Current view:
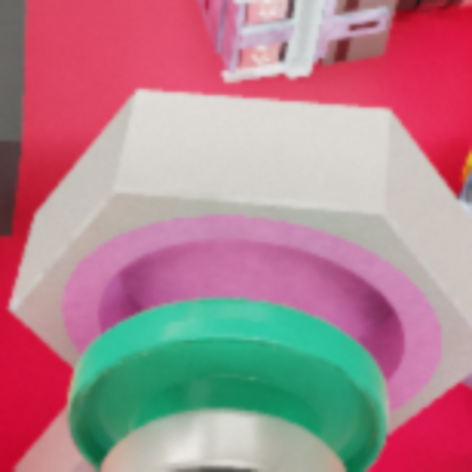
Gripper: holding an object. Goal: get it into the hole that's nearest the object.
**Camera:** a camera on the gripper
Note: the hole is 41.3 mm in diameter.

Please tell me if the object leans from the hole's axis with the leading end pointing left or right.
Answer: left
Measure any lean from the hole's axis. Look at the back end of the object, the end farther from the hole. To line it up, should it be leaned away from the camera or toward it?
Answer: Away
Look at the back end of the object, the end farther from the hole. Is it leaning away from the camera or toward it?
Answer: Toward it
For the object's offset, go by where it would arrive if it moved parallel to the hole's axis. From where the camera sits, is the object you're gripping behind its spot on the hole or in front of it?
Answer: In front
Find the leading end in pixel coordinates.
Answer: (230, 372)
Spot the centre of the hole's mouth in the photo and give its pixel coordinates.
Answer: (250, 333)
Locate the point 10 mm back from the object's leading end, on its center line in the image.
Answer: (226, 447)
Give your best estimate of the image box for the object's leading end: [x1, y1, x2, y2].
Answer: [89, 287, 370, 449]
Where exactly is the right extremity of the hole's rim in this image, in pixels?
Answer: (403, 355)
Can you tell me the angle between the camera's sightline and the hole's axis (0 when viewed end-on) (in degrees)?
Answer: 58°
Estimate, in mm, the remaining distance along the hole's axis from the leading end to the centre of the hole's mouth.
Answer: 10.8 mm
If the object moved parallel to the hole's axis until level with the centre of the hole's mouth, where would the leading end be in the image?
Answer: (241, 298)
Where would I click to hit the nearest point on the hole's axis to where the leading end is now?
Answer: (240, 407)
